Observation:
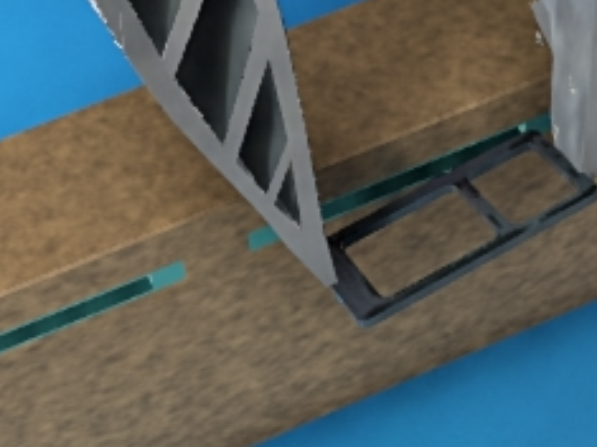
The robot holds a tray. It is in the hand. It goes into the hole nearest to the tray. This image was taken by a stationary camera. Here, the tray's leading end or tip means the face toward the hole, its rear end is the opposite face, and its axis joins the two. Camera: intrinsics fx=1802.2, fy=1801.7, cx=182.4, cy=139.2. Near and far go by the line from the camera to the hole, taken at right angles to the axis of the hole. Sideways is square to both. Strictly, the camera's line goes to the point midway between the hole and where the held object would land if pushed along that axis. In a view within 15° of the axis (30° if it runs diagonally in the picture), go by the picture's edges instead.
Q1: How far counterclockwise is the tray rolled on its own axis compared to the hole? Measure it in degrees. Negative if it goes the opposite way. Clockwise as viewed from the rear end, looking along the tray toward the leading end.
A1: 7.9
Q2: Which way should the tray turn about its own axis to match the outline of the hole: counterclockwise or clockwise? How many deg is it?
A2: Clockwise, 7.9 degrees
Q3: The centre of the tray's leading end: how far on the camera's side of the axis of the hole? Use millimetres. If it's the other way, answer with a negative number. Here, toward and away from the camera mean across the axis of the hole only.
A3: 2.4
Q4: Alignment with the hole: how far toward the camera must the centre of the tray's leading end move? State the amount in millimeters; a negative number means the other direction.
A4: -2.4
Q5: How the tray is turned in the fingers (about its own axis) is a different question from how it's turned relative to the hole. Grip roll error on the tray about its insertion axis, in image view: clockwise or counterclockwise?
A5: counterclockwise
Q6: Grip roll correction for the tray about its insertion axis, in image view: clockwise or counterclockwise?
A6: clockwise
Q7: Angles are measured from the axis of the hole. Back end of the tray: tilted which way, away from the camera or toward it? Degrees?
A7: Toward the camera, 9.0°
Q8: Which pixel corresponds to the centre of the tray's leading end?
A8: x=420, y=191
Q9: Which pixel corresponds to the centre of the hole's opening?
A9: x=404, y=180
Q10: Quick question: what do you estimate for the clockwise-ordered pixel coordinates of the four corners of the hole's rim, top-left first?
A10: x=279, y=222, x=525, y=123, x=525, y=138, x=281, y=237
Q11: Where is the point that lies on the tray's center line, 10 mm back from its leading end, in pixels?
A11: x=461, y=241
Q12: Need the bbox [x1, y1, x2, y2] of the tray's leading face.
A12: [303, 126, 535, 256]
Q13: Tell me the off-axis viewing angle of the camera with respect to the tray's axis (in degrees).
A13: 45.8 degrees
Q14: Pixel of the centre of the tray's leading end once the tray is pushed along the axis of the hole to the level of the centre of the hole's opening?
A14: x=403, y=166
